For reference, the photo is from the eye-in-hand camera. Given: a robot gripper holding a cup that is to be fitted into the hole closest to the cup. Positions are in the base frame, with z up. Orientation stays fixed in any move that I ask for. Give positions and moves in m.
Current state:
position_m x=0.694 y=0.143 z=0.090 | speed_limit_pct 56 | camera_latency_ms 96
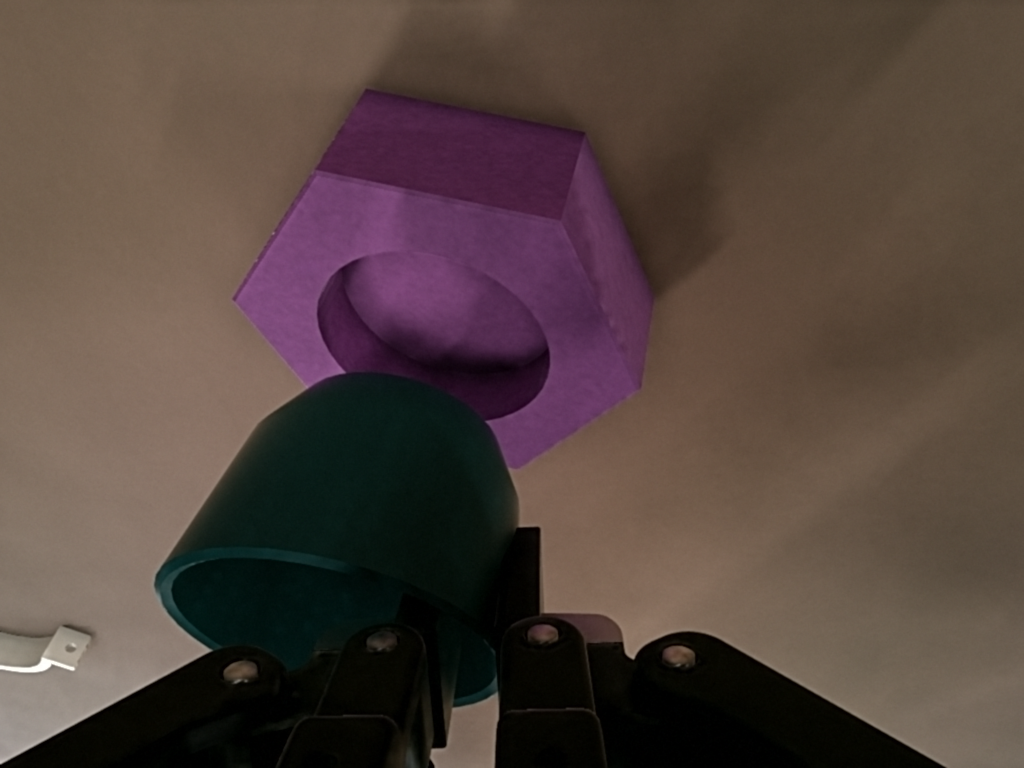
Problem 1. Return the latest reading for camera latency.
96 ms

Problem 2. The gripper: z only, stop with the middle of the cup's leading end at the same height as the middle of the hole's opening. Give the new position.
x=0.694 y=0.143 z=0.056
